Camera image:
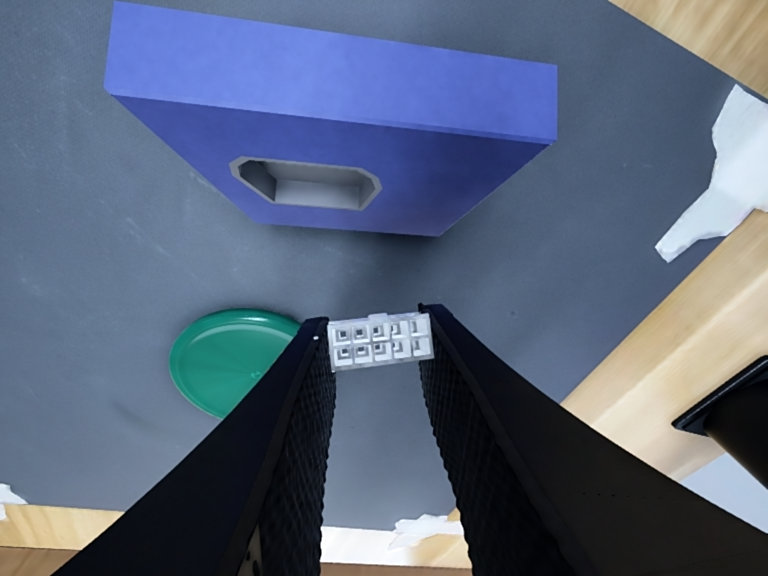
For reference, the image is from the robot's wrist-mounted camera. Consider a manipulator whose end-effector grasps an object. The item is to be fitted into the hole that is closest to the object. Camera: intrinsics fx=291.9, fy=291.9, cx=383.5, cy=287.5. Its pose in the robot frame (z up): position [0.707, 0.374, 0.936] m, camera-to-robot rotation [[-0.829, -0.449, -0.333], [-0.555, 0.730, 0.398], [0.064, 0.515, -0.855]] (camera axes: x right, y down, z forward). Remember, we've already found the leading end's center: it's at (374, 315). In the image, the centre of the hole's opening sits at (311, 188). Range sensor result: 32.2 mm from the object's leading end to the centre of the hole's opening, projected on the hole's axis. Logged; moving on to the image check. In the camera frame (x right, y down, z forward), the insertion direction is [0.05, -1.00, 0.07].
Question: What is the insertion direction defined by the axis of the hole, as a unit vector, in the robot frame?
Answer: [0.38, -0.72, -0.57]
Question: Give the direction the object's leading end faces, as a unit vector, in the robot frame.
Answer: [0.50, -0.62, -0.61]
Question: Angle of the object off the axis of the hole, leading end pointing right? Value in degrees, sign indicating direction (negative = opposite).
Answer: -8
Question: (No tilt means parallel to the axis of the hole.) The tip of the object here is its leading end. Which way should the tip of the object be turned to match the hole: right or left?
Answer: Right
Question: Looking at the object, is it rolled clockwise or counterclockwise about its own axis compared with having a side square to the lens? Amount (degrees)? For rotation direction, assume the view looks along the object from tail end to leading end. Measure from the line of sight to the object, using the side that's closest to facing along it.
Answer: Clockwise, 4 deg
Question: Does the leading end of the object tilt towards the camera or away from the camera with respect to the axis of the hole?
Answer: Away
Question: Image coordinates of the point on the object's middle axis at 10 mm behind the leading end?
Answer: (378, 354)
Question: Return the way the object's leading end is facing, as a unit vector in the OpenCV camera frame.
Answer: [-0.11, -0.99, 0.11]
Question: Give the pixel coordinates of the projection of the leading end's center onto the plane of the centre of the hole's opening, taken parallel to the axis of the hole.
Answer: (380, 193)
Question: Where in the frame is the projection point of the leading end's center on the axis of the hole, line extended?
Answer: (303, 312)
